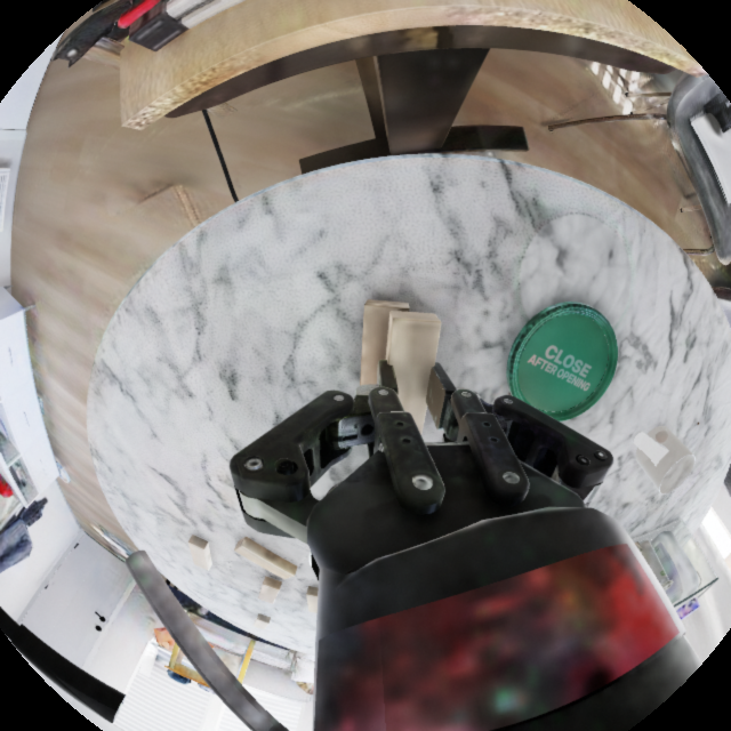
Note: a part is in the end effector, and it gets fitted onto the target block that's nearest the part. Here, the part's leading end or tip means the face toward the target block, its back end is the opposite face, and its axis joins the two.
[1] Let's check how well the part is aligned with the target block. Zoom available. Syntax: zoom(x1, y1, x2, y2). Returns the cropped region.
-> zoom(300, 230, 550, 480)
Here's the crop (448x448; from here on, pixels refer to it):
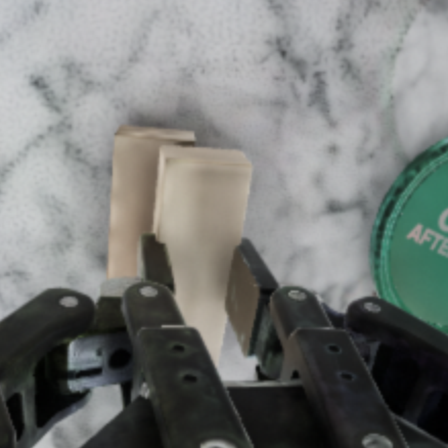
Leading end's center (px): (187, 259)
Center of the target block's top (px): (145, 249)
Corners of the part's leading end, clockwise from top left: (160, 144), (241, 149), (209, 352), (140, 351)
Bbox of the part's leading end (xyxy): [140, 144, 241, 352]
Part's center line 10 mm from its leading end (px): (192, 274)
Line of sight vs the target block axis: 24.9°
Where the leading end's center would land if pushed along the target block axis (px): (187, 255)
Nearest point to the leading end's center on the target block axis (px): (145, 252)
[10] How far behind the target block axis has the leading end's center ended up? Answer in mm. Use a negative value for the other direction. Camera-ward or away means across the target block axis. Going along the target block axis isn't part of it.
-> 1.3
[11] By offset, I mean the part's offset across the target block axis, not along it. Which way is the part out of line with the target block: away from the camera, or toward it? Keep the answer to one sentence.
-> It is out of line away from the camera.
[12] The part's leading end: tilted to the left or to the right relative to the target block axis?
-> Left
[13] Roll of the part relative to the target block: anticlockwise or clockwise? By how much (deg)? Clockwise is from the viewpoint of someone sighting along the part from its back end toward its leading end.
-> 0.3° clockwise
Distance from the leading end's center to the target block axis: 14.0 mm
